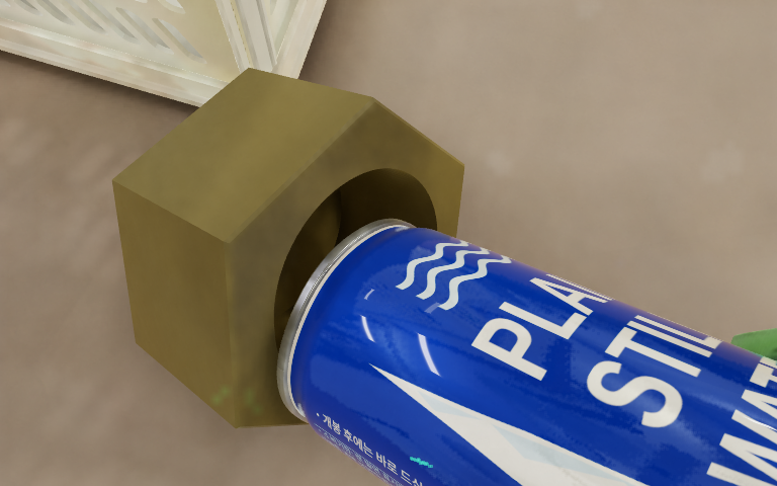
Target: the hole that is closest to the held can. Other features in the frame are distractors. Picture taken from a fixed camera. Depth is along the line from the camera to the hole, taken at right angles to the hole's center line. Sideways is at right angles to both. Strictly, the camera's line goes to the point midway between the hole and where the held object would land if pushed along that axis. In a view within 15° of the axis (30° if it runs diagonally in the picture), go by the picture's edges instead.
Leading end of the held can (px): (361, 321)
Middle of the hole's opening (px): (365, 281)
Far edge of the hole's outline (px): (417, 311)
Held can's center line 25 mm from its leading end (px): (446, 368)
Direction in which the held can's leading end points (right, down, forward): [-0.75, -0.32, 0.58]
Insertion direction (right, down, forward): [-0.74, -0.32, 0.59]
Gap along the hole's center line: 2.2 mm
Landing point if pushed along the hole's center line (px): (354, 318)
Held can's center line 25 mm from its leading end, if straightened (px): (446, 369)
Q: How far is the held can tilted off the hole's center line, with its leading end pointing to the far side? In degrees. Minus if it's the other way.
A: 0
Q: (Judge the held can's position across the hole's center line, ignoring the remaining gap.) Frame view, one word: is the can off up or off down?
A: down
